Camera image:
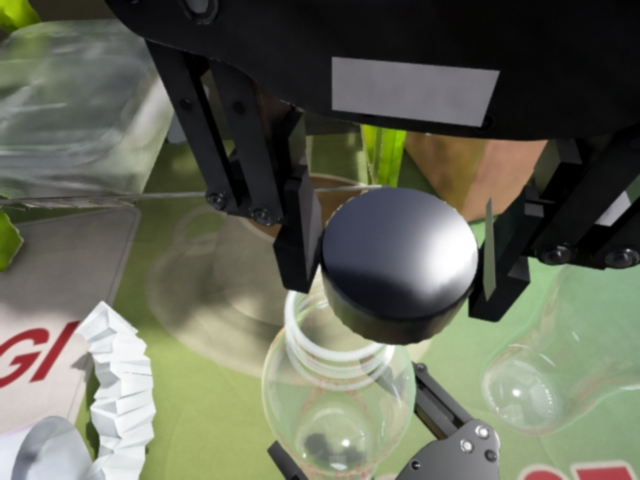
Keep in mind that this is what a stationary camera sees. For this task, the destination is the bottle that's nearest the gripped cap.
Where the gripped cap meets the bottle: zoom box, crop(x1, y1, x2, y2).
crop(240, 140, 580, 480)
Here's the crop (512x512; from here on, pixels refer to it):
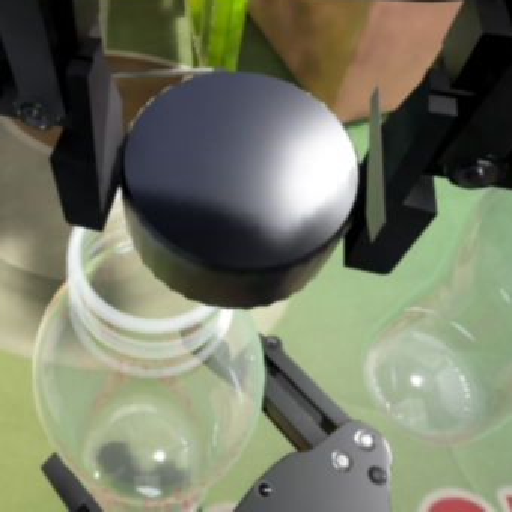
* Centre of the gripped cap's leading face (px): [228, 206]
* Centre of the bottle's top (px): [151, 246]
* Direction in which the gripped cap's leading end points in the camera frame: [0.07, 0.54, 0.84]
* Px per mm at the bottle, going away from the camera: 4.5
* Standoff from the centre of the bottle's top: 5 mm
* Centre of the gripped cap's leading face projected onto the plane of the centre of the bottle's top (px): [224, 221]
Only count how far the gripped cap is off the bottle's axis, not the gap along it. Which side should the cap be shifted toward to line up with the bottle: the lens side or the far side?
the lens side
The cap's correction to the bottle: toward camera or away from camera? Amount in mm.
Toward camera, 8 mm.
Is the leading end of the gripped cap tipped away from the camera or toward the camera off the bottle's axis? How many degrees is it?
7° away
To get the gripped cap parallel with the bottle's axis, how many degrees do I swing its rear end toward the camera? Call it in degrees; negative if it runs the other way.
-7
